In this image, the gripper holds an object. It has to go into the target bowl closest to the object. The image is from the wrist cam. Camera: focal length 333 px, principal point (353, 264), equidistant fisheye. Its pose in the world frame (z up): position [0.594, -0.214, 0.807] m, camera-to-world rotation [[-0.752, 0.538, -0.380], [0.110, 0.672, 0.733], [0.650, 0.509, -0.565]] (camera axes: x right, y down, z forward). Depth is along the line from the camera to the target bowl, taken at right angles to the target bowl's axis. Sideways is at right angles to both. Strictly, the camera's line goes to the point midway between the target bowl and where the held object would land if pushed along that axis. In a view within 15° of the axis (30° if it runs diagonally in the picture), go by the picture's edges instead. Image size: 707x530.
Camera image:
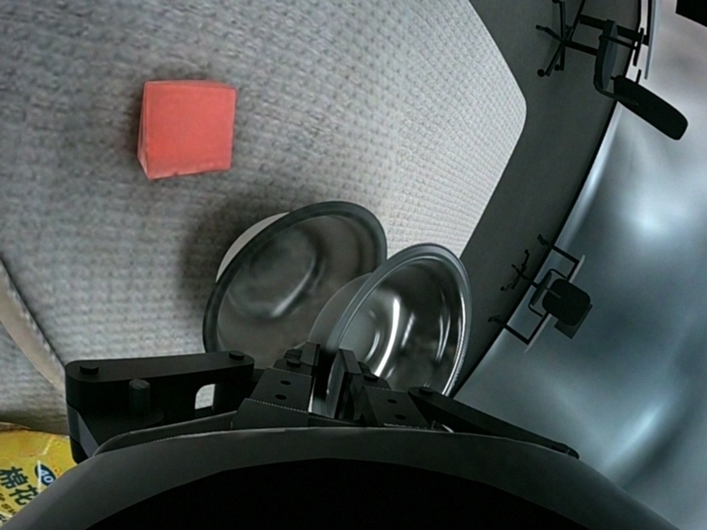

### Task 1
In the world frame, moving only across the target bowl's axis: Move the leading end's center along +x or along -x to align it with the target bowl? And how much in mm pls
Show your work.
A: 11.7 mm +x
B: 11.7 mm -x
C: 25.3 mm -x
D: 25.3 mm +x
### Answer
Move toward the bottom of the picture ≈ 5.2 mm, along [0.96, 0.27, 0.00]
Move to the far side ≈ -25.0 mm, along [-0.27, 0.96, 0.00]
x: 5.2 × 0.96 + -25.0 × -0.27 = 11.7 mm
Answer: A
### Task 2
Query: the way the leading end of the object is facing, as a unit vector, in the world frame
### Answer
[0.15, 0.32, -0.93]
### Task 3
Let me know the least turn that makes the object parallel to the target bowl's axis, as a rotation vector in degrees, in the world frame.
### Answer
[-19, 9, 0]
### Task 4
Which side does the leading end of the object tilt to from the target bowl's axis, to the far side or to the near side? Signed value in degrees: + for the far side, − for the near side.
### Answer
16
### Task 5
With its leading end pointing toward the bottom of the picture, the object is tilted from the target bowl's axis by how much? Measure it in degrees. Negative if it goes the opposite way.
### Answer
13
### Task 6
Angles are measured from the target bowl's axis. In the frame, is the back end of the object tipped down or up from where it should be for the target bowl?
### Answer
up
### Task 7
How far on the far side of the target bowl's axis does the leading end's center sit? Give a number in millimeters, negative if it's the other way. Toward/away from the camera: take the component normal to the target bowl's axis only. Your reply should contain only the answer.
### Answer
25.0
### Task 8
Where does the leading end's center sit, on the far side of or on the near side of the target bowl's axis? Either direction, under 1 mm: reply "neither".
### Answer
far side
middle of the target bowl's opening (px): (307, 305)
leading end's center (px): (354, 339)
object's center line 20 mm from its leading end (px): (378, 350)
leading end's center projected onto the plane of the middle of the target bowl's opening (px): (328, 314)
